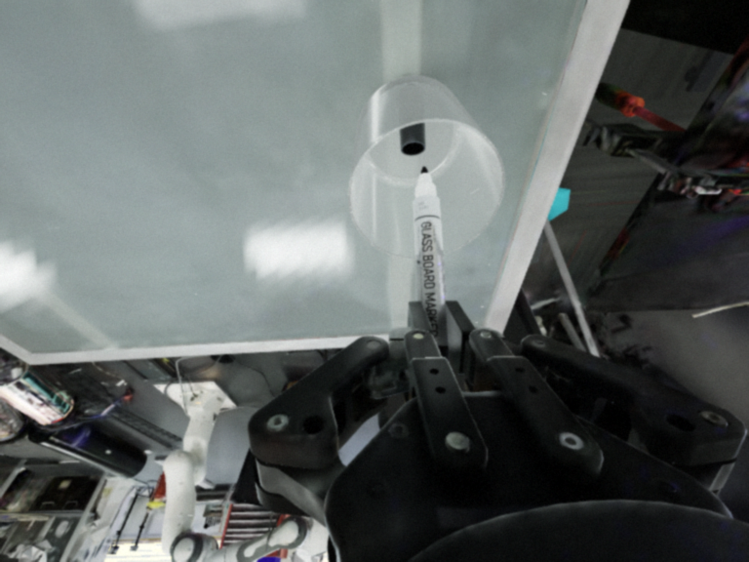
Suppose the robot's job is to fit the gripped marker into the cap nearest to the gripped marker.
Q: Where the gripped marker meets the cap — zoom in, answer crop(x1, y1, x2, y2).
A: crop(380, 130, 480, 230)
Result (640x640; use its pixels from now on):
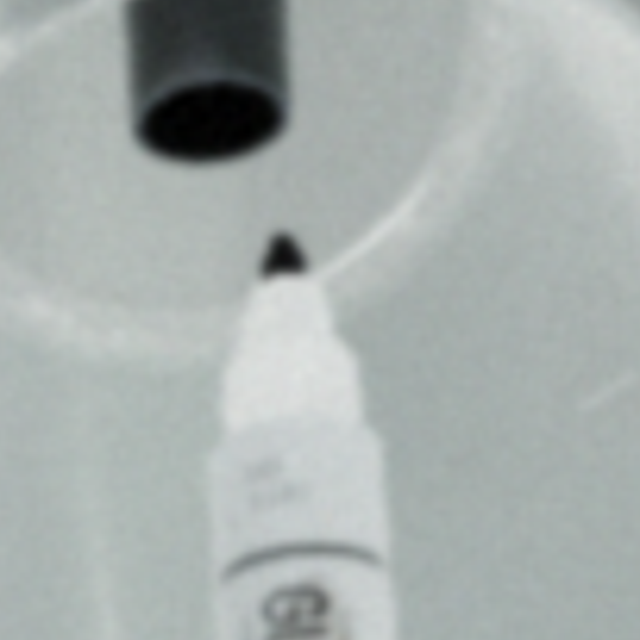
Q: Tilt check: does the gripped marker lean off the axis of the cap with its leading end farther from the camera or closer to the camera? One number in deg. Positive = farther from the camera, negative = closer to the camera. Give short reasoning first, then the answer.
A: Leading end at [281, 235]
30 mm back along its center line: [298, 514]
If it were straight, that would be at [297, 530]
The difference has a component of 14.1 px closer to the camera
At about 3.86 px/mm, that's 14.1 / 3.86 = 3.7 mm
Its rear end leans asin(3.7 / 30) = 7° that way, so its leading end points farther from the camera
So: 7
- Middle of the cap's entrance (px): [210, 121]
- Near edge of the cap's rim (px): [207, 81]
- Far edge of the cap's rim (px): [213, 159]
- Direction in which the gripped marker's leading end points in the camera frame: [-0.01, -0.96, 0.27]
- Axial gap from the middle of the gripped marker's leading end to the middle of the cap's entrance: 11.4 mm
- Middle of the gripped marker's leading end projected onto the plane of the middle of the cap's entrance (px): [276, 127]
